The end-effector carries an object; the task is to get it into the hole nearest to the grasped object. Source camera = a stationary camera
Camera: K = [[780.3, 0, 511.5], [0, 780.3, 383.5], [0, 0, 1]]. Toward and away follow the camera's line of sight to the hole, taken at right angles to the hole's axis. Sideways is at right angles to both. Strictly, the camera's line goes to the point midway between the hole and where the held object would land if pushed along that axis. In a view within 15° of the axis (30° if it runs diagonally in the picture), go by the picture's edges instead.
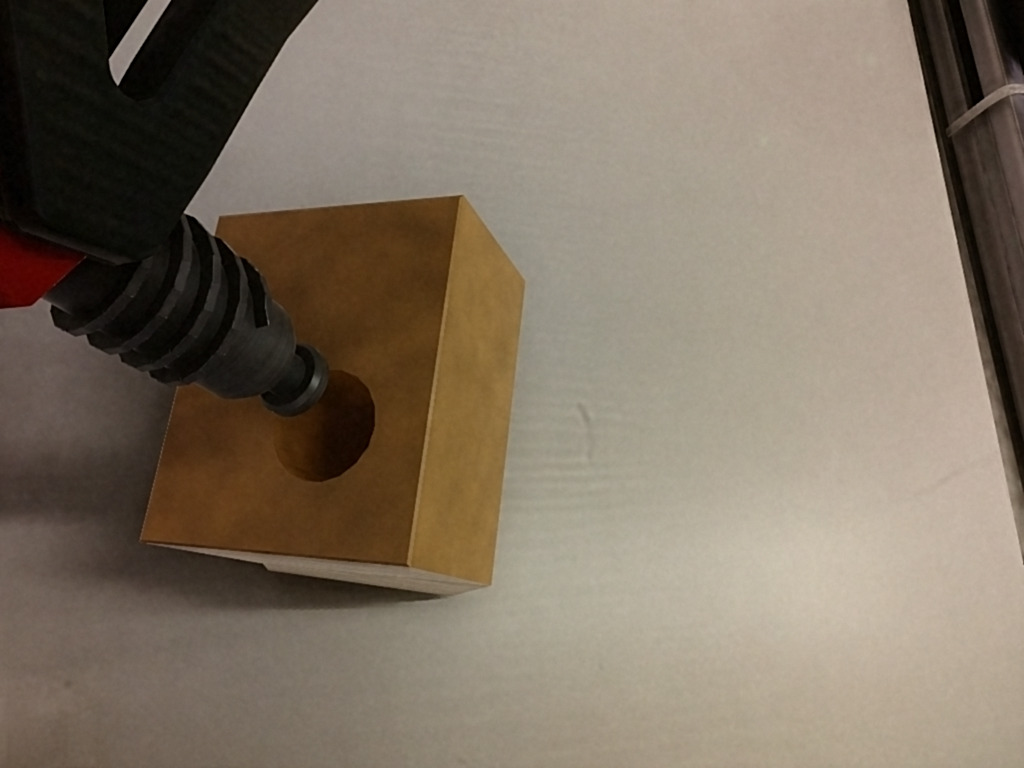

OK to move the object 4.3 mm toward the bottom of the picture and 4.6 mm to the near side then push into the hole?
No. That move goes the wrong way. Swing the object's tail end 3° toward the bottom of the picture and 6° to the near side, pivoting on its leading end. Move the object 4.3 mm toward the bottom of the picture and 4.6 mm to the far side. Then push it straight in.
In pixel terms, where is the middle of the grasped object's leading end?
(300, 384)
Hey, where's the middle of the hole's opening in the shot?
(323, 424)
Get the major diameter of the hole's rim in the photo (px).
117
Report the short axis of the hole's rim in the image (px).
95
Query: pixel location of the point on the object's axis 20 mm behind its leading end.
(213, 326)
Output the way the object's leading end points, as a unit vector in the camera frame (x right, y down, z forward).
[0.37, 0.40, 0.84]
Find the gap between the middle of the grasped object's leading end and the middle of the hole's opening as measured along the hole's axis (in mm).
17.0
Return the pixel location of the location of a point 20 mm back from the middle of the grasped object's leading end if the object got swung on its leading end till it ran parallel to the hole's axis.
(217, 338)
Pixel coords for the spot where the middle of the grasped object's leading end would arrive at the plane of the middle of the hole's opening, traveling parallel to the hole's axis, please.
(353, 413)
